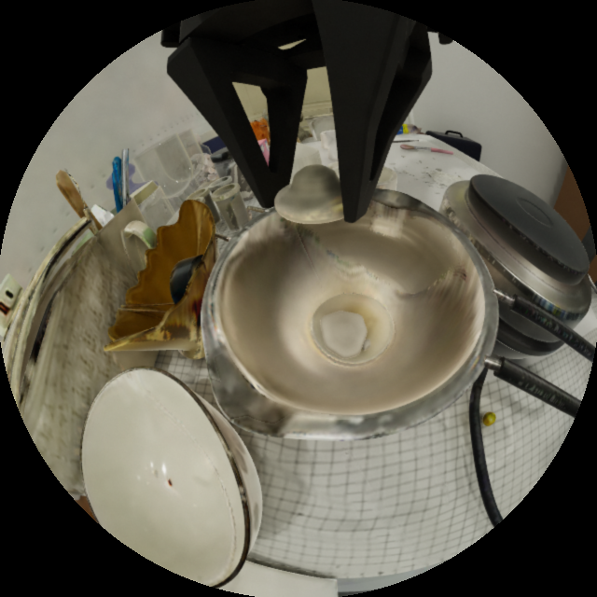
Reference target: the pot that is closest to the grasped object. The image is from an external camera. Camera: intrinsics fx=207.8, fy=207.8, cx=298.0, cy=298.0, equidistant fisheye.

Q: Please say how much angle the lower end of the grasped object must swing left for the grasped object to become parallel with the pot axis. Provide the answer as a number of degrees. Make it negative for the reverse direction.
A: -2

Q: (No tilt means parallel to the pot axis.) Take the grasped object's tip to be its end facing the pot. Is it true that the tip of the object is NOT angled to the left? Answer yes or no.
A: no

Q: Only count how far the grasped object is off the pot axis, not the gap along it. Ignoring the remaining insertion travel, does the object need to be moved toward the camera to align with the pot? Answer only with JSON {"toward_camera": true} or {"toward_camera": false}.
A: {"toward_camera": true}

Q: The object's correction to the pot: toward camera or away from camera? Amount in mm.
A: Toward camera, 19.3 mm.
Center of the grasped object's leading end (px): [318, 204]
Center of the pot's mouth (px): [349, 259]
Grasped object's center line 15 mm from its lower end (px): [313, 171]
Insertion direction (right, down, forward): [0.20, 0.58, 0.79]
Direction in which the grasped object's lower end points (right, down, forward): [0.17, 0.60, 0.79]
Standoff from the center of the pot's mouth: 15.7 mm
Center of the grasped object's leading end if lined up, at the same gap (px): [347, 226]
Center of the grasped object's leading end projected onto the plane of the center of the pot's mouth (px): [323, 233]
